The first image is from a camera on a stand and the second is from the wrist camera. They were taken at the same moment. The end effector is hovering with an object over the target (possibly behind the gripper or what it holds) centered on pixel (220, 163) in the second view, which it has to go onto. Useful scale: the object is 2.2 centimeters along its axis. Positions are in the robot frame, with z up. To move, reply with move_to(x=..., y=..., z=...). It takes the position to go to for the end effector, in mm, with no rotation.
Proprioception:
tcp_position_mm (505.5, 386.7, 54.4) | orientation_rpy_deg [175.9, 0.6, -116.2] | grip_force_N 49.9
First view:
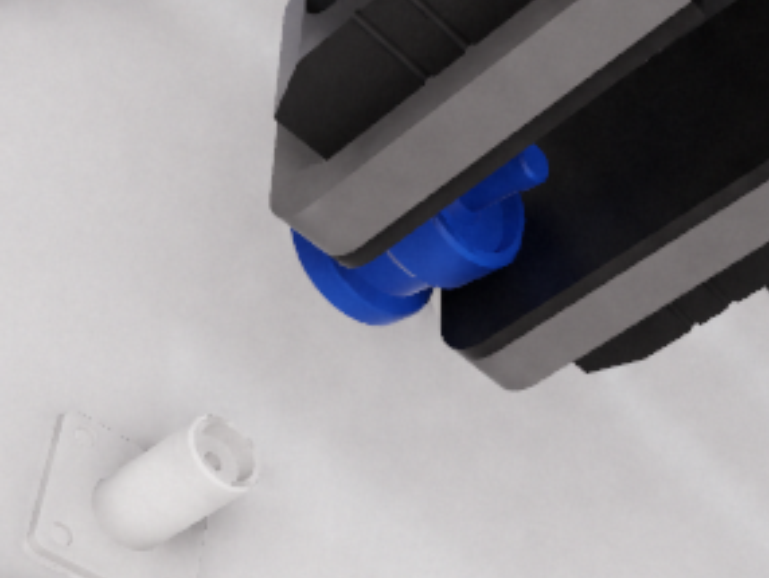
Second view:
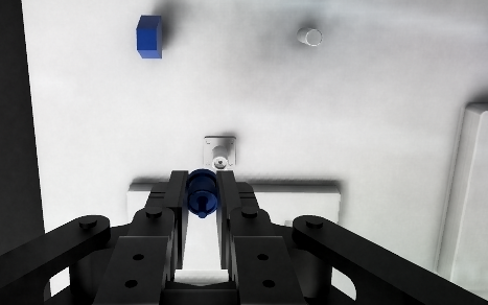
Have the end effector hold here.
move_to(x=505.5, y=386.7, z=54.4)
